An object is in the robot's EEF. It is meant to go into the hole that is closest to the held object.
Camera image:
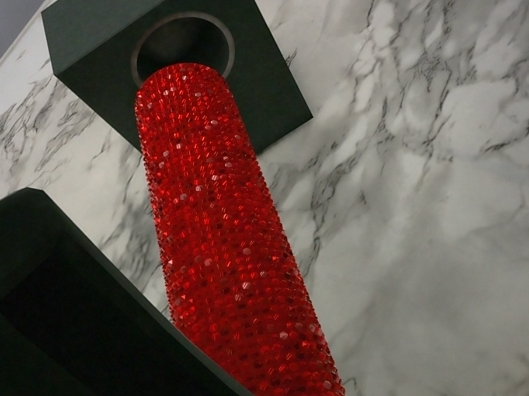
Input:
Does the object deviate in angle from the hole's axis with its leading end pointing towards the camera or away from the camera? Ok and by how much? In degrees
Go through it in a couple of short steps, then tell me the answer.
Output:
Leading end at (182, 99)
50 mm back along its center line: (208, 192)
If it were straight, that would be at (222, 186)
The difference has a component of 0.0 px towards the camera
At about 1.78 px/mm, that's 0.0 / 1.78 = 0.0 mm
Its rear end leans asin(0.0 / 50) = 0° that way
So: 0 degrees

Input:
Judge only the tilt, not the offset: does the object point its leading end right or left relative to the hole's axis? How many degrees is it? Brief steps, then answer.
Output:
Leading end at (182, 99)
50 mm back along its center line: (208, 192)
If it were straight, that would be at (222, 186)
The difference has a component of 16.1 px left
At about 2.88 px/mm, that's 16.1 / 2.88 = 5.6 mm
Its rear end leans asin(5.6 / 50) = 6° that way, so its leading end points right
So: 6 degrees right

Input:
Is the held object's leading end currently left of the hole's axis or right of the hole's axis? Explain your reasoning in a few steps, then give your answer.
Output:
Leading end at (182, 99), hole at (184, 61)
Gap along the axis ≈ 23.6 mm
Pushed straight in, it lands at (167, 66)
Its miss has a component of 17.8 px left
Scale that way ≈ 2.26 px/mm
Offset = 17.8 / 2.26 = 7.9 mm
So: left
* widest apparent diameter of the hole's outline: 95 px
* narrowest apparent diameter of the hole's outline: 79 px
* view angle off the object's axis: 41 degrees
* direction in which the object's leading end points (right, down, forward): [-0.26, -0.75, 0.61]
